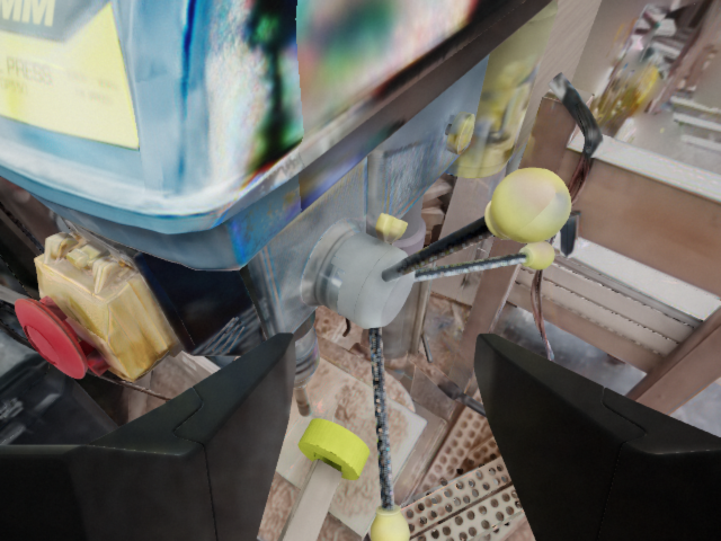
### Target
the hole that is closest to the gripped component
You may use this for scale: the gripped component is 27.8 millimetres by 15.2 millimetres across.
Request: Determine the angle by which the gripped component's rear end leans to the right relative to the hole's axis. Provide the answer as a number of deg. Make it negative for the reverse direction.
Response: 4
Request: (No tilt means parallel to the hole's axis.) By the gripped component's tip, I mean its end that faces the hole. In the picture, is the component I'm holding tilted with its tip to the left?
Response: Yes
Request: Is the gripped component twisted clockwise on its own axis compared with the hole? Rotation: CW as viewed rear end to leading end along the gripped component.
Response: Yes
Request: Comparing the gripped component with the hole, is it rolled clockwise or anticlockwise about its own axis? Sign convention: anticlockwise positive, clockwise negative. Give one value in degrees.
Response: -24
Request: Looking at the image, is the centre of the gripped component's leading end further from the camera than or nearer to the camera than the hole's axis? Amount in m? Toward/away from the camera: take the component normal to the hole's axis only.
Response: Can't tell exactly from this view: somewhere between 0.0060 m nearer and 0.0110 m further. A closer look or another angle would help.
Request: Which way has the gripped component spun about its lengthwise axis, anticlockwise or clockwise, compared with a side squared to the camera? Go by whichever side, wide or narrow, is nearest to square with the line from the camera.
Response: Clockwise
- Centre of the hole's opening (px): (327, 461)
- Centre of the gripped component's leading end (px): (328, 466)
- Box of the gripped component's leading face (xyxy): [313, 458, 343, 474]
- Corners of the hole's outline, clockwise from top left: (313, 451), (341, 466), (341, 471), (313, 457)
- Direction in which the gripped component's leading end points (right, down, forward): [0.36, -0.68, 0.63]
